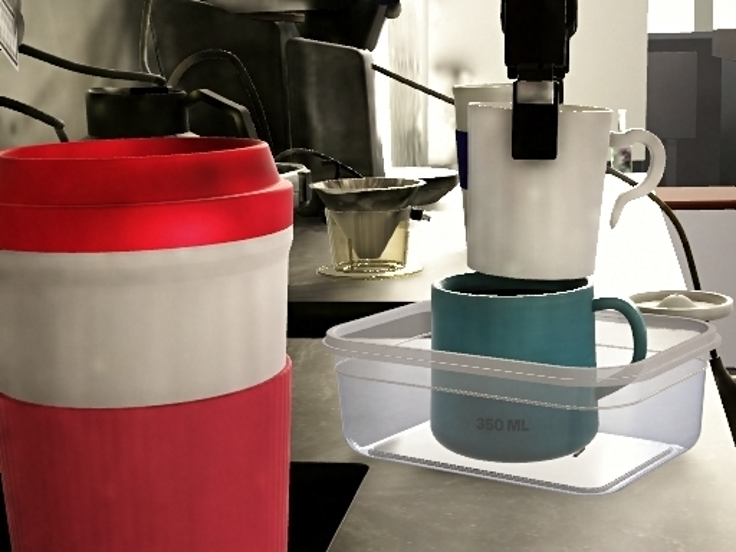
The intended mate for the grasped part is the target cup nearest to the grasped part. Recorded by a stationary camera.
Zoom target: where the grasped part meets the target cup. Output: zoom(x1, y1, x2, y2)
zoom(320, 100, 660, 440)
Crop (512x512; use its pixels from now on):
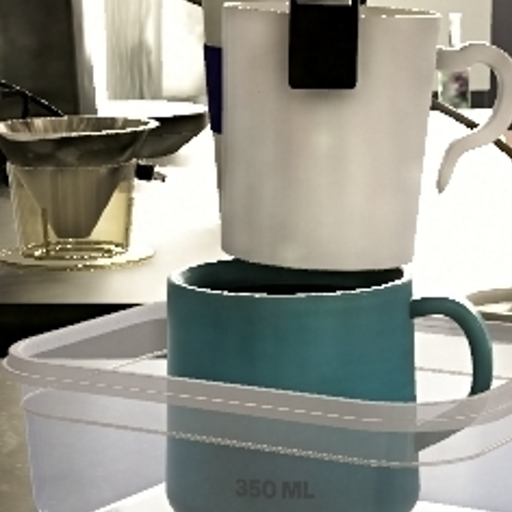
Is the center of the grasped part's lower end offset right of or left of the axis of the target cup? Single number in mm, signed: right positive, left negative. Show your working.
Lower end at (316, 254), target cup at (289, 274)
Gap along the axis ≈ 4.3 mm
Pushed straight in, it lands at (316, 266)
Its miss has a component of 27.9 px right
Scale that way ≈ 2.99 px/mm
Offset = 27.9 / 2.99 = 9.3 mm
Answer: 9.3
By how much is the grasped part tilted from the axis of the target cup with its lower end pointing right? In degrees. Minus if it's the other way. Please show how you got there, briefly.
Lower end at (316, 254)
50 mm back along its center line: (325, 107)
If it were straight, that would be at (314, 107)
The difference has a component of 10.6 px right
At about 3.0 px/mm, that's 10.6 / 3.0 = 3.5 mm
Its back end leans asin(3.5 / 50) = 4° that way, so its lower end points left
Answer: -4
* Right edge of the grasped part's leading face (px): (413, 259)
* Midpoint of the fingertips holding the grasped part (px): (329, 102)
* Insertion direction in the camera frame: [0.03, 0.99, 0.16]
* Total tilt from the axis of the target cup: 4°
